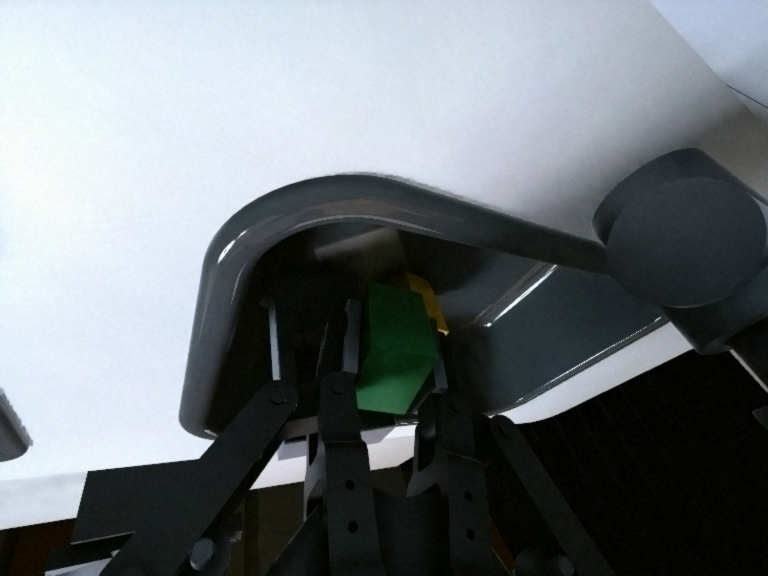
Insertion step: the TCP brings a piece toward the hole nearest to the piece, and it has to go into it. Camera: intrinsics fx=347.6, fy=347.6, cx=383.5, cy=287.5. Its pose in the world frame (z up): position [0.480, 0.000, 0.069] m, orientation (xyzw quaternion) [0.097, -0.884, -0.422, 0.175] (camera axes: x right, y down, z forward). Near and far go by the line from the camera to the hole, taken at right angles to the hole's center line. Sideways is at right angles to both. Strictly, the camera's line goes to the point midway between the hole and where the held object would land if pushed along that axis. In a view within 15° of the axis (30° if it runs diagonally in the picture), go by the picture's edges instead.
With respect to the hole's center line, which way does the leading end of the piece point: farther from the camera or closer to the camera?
Closer

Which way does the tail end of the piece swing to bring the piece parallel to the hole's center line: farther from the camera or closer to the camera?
Closer

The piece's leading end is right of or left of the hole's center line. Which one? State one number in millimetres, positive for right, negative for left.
18.9

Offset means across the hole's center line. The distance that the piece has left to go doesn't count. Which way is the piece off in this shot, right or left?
It's off to the right.

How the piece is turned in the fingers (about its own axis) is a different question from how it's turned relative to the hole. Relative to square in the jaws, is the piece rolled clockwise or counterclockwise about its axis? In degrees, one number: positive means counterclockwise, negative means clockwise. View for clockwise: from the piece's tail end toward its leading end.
1

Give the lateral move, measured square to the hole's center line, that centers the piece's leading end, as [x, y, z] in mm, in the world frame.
[18.1, 0.0, -7.3]

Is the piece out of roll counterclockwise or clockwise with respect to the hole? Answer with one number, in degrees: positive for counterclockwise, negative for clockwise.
-14

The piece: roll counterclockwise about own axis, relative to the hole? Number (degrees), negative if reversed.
-14

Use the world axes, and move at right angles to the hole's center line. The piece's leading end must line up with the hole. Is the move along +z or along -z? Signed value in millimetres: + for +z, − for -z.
-7.3

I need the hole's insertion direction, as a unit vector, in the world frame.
[0.00, 1.00, 0.00]

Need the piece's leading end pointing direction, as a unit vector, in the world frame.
[0.05, 0.98, 0.20]

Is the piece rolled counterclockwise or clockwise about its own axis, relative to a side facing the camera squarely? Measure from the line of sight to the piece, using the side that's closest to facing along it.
Counterclockwise

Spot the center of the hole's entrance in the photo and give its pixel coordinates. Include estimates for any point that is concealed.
(328, 370)

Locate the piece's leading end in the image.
(372, 374)

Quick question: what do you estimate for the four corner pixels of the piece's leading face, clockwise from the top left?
(345, 338), (395, 347), (404, 415), (344, 407)

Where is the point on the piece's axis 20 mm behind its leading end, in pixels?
(386, 344)

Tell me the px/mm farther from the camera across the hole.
2.0

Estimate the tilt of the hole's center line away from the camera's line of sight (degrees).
29

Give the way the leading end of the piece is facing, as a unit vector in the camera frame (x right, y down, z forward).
[-0.32, 0.77, 0.56]

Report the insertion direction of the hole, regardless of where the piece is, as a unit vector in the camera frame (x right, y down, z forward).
[-0.32, 0.63, 0.71]

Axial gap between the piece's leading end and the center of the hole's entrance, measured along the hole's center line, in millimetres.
8.1 mm

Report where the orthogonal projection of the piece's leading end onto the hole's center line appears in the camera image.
(331, 361)

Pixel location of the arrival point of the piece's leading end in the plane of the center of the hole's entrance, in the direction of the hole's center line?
(367, 381)

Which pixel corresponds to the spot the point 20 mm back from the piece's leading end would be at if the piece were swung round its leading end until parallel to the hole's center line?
(387, 352)
